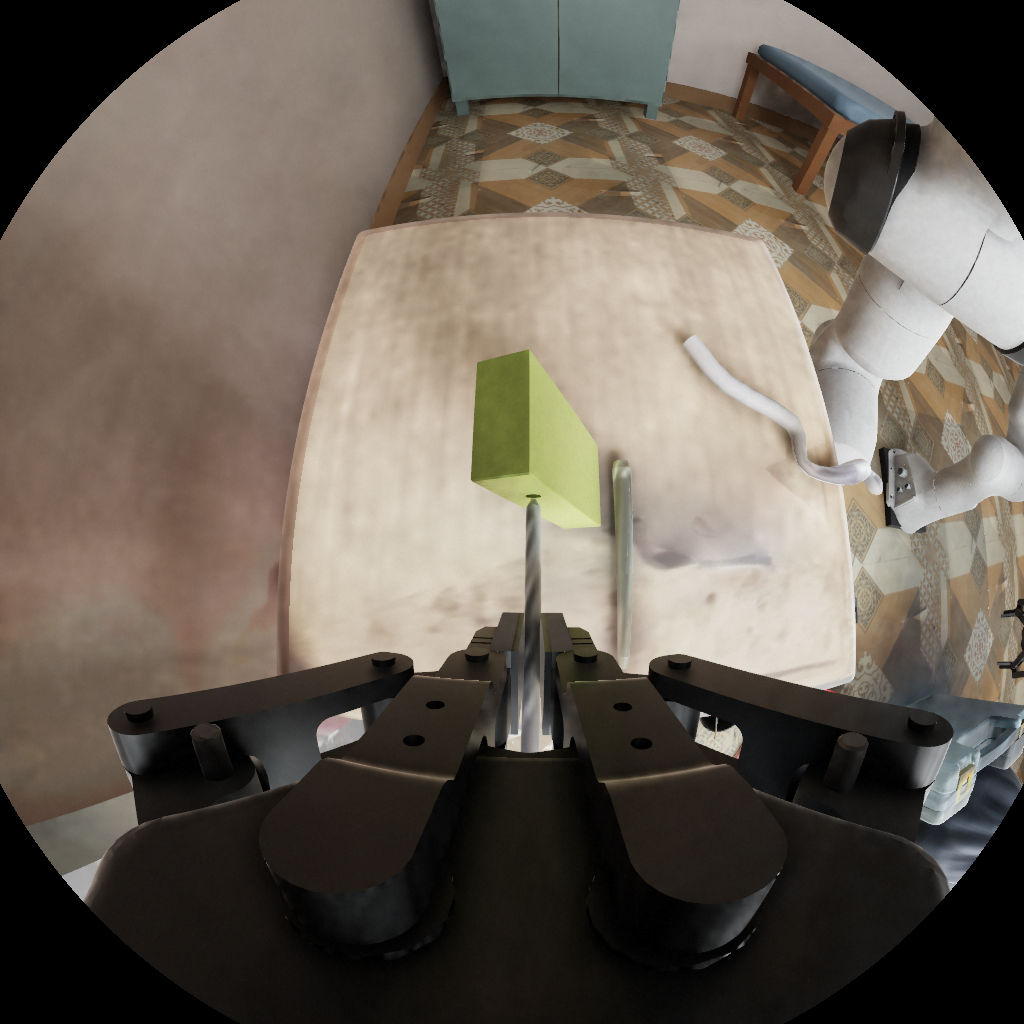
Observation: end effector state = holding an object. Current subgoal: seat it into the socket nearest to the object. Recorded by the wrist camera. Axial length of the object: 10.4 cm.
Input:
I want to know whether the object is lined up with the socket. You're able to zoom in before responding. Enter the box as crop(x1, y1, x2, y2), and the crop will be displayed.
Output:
crop(490, 470, 600, 580)
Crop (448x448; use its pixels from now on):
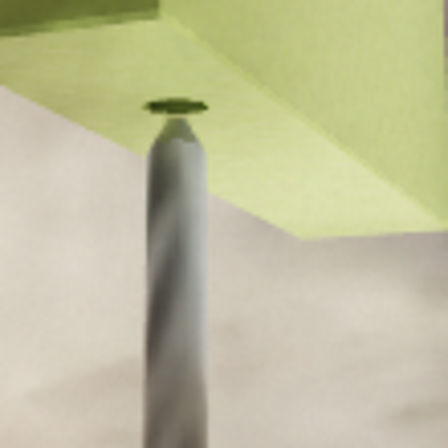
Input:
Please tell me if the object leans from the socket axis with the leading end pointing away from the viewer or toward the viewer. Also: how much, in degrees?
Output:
away, 15°
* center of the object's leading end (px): (176, 121)
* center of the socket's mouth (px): (175, 107)
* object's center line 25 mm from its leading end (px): (175, 391)
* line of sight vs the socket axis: 76°
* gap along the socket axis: 1.3 mm
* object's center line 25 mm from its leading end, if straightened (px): (174, 406)
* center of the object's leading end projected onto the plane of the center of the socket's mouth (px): (176, 107)
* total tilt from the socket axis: 15°
